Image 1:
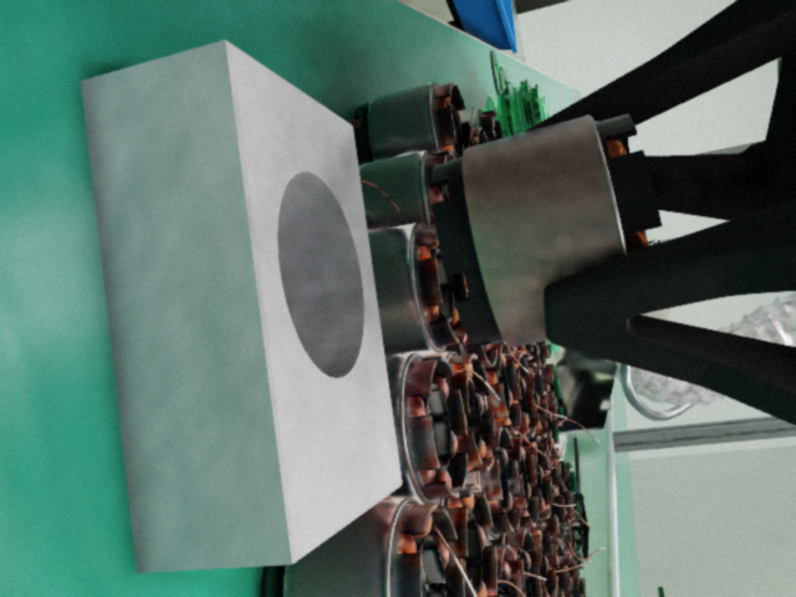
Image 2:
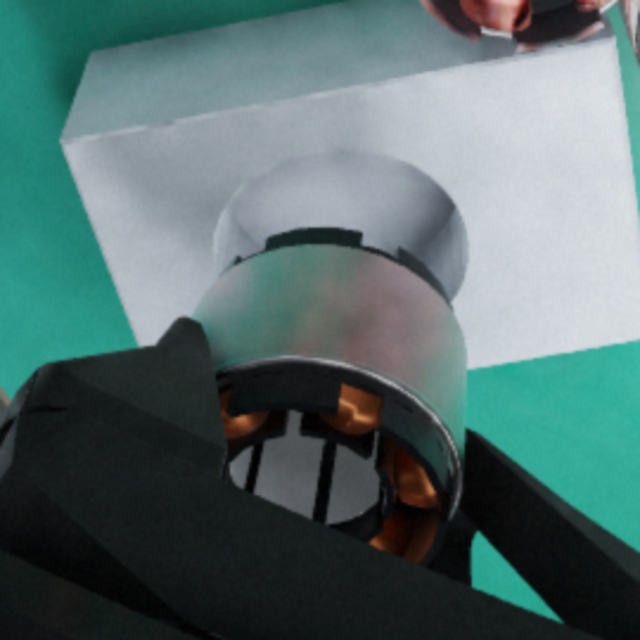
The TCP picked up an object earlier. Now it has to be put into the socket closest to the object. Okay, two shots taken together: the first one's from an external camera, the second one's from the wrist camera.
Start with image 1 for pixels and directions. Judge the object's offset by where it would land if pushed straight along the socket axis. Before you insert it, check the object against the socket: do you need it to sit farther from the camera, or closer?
Closer
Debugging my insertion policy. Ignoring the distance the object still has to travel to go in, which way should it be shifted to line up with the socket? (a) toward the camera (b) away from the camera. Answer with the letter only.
a
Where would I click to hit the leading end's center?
(457, 255)
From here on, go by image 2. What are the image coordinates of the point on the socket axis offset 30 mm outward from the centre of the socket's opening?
(337, 365)
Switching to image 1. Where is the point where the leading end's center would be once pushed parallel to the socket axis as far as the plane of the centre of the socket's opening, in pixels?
(337, 277)
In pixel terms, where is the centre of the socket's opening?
(326, 274)
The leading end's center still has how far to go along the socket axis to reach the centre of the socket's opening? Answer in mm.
29.0 mm
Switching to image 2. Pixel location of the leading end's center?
(330, 331)
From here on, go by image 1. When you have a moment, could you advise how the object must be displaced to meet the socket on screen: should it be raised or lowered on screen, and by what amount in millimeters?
Raised, 1.0 mm
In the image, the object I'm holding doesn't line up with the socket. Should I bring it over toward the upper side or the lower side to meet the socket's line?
upper
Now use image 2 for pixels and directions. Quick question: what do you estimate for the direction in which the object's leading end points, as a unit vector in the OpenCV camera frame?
[0.15, -0.46, 0.88]
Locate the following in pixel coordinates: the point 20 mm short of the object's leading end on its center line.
(317, 412)
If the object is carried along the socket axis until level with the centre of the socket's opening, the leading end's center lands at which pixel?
(334, 227)
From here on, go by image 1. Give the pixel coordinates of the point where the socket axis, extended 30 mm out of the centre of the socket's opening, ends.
(455, 251)
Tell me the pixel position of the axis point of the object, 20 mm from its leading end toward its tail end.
(547, 234)
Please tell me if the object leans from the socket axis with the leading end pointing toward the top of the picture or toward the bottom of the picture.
down
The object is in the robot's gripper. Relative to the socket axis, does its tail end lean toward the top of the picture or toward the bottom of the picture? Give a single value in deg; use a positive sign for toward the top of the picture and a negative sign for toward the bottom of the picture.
3
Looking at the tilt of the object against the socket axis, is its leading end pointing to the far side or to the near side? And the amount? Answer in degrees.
near side, 3°
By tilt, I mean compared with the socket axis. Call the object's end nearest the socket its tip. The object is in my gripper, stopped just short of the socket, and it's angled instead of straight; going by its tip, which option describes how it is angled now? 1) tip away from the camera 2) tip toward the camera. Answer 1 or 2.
2
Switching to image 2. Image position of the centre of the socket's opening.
(340, 255)
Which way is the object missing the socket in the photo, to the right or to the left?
It's missing it to the left.
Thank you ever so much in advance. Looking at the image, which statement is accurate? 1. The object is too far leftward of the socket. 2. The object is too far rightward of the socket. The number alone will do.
1
